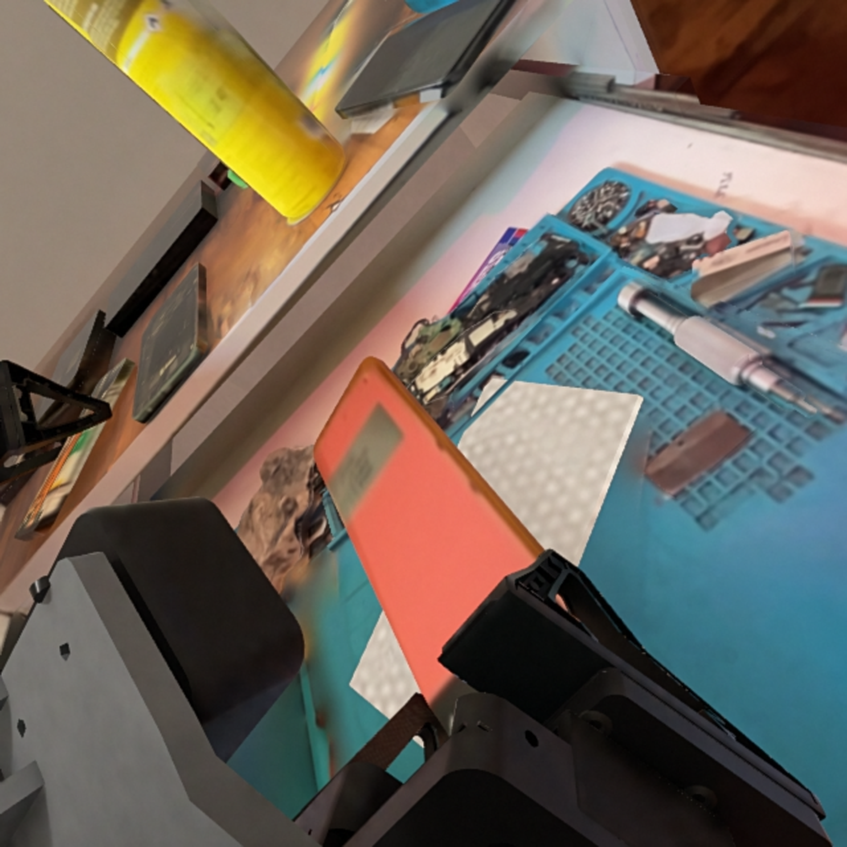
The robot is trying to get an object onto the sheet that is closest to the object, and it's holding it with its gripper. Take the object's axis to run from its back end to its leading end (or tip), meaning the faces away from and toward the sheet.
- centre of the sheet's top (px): [485, 544]
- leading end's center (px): [416, 526]
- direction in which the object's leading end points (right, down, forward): [0.69, 0.21, 0.69]
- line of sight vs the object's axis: 45 degrees
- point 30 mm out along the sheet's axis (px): [447, 522]
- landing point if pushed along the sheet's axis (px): [489, 567]
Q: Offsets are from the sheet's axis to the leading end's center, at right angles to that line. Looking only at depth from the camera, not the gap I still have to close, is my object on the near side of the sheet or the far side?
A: It's on the near side.
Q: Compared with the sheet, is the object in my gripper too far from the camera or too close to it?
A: It's too close to the camera.
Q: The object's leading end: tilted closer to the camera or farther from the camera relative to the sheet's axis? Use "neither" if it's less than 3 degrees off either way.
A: farther
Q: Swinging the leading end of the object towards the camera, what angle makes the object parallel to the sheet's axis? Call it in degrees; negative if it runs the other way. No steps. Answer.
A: 5
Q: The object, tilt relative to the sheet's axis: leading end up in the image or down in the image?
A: up
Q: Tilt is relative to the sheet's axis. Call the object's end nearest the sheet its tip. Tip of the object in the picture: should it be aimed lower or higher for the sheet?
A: lower
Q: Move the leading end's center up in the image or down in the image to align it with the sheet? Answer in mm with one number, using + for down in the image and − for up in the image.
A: -8
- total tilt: 16 degrees
